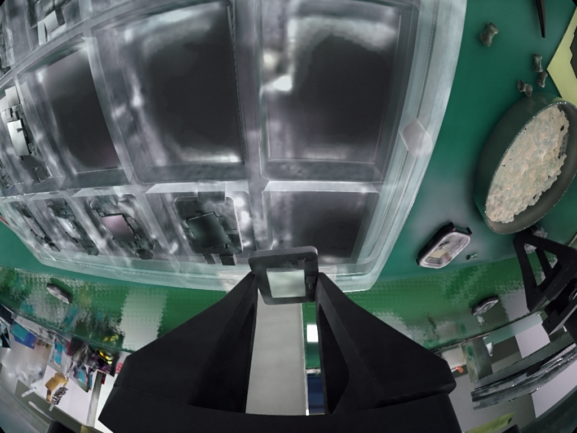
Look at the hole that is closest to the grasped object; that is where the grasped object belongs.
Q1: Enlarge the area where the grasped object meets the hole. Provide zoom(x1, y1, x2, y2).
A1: zoom(170, 150, 440, 420)
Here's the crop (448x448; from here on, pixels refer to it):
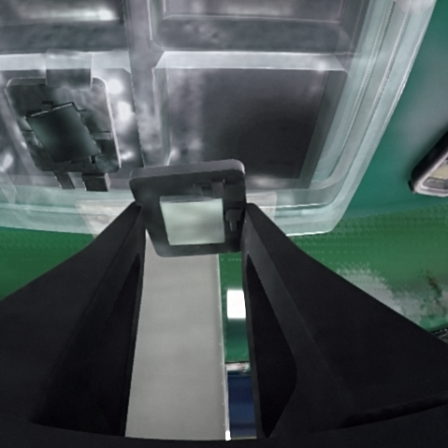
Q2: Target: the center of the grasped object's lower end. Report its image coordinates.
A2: (195, 210)
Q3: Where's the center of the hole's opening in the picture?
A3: (244, 160)
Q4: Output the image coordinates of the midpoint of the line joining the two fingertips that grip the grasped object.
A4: (193, 219)
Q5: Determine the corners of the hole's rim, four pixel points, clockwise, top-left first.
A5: (157, 68), (352, 72), (299, 217), (168, 219)
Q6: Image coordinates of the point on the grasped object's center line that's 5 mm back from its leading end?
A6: (194, 224)
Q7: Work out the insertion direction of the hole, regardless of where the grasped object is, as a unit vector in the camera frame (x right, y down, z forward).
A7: [-0.01, -0.69, 0.72]
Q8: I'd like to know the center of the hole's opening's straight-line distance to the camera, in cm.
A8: 11.4 cm
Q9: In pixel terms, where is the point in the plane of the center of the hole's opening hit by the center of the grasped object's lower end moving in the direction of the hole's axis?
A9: (194, 181)
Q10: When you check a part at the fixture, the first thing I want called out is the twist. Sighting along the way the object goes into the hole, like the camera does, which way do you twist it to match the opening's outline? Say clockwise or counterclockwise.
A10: clockwise
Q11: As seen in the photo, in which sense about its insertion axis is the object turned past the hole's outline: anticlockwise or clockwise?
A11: anticlockwise
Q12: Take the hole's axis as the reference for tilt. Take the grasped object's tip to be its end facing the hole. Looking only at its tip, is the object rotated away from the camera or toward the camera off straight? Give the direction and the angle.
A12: Away from the camera, 5.9°
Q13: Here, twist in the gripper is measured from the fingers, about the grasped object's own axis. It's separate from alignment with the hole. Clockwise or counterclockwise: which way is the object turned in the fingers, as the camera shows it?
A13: counterclockwise
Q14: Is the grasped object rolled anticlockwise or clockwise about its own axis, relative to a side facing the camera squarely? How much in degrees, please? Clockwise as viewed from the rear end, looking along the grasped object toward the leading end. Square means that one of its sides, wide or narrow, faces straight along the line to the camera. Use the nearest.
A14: 8.5 degrees anticlockwise
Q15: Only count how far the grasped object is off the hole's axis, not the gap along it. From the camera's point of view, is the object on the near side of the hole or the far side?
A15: The far side.
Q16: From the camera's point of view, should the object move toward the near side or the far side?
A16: Toward the near side.
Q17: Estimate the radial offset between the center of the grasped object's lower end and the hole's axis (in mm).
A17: 16.9
